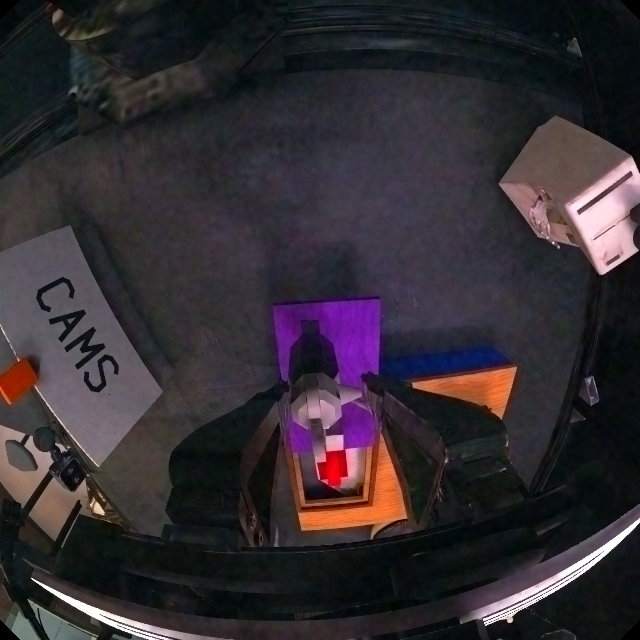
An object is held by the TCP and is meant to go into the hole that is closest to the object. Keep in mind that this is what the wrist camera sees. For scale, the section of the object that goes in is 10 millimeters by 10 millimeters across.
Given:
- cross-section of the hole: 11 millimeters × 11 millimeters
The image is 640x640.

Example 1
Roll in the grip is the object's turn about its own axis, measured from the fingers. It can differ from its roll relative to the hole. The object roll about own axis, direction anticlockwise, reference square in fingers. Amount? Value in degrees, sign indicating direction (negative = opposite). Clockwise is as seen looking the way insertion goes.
1.1
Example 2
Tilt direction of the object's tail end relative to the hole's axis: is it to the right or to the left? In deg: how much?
Left, 0.1°
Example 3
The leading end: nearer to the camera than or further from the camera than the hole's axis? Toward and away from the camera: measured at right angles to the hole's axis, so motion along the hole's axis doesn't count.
Further
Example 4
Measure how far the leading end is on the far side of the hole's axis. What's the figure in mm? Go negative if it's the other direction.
6.3
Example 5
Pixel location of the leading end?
(311, 337)
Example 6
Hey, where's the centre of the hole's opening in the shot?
(311, 328)
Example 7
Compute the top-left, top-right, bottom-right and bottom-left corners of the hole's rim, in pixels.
(301, 320), (319, 319), (319, 335), (303, 336)
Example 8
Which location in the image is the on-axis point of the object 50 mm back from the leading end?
(313, 374)
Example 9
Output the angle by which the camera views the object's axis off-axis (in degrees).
23.3°
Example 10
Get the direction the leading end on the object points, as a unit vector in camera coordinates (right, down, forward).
[-0.05, -0.34, 0.94]
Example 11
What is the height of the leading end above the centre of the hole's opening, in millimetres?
1.7 mm
